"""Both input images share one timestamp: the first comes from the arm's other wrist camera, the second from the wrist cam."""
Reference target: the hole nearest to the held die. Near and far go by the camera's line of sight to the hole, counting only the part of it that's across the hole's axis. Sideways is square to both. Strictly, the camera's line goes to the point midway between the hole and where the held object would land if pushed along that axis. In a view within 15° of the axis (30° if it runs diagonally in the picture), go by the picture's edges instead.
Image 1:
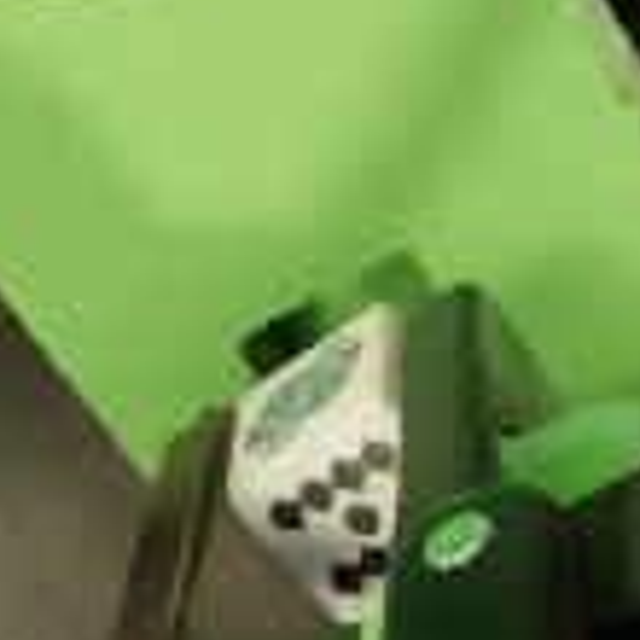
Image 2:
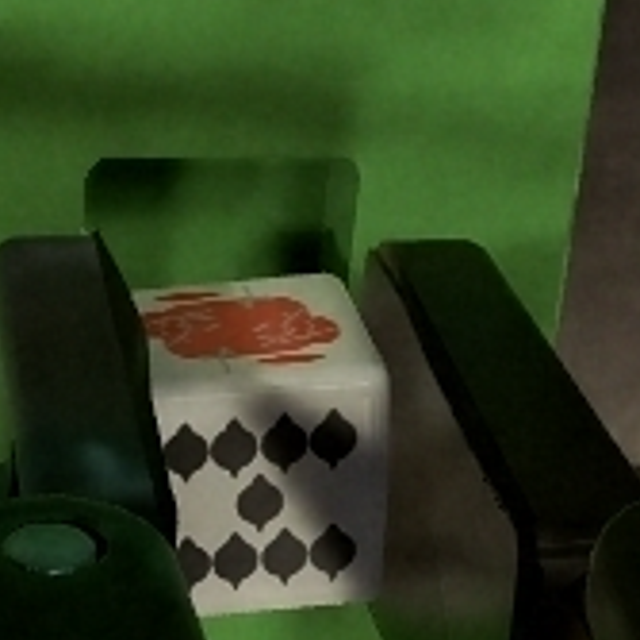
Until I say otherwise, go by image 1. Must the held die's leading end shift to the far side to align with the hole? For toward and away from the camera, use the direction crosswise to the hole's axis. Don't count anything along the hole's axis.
yes
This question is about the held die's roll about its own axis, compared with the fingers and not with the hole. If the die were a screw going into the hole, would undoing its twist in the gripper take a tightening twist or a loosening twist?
It would take a tightening twist of 6 degrees.
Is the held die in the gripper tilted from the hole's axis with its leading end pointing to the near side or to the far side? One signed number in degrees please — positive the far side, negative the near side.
-1
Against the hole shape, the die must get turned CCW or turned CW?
CW
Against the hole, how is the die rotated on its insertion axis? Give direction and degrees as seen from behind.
Anticlockwise 5°
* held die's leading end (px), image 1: (368, 411)
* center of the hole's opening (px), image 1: (374, 373)
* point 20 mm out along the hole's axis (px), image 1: (367, 493)
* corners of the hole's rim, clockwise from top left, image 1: (231, 344), (407, 245), (515, 402), (342, 493)
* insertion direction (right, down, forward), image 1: [0.05, -0.53, 0.84]
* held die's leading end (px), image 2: (217, 390)
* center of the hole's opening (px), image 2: (213, 285)
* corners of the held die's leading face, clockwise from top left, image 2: (88, 288), (340, 264), (341, 488), (99, 510)
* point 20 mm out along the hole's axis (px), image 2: (260, 415)
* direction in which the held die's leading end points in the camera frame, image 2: [-0.02, -0.48, 0.88]
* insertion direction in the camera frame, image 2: [-0.02, -0.49, 0.87]
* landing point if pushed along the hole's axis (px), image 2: (192, 317)
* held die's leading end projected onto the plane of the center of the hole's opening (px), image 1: (371, 347)
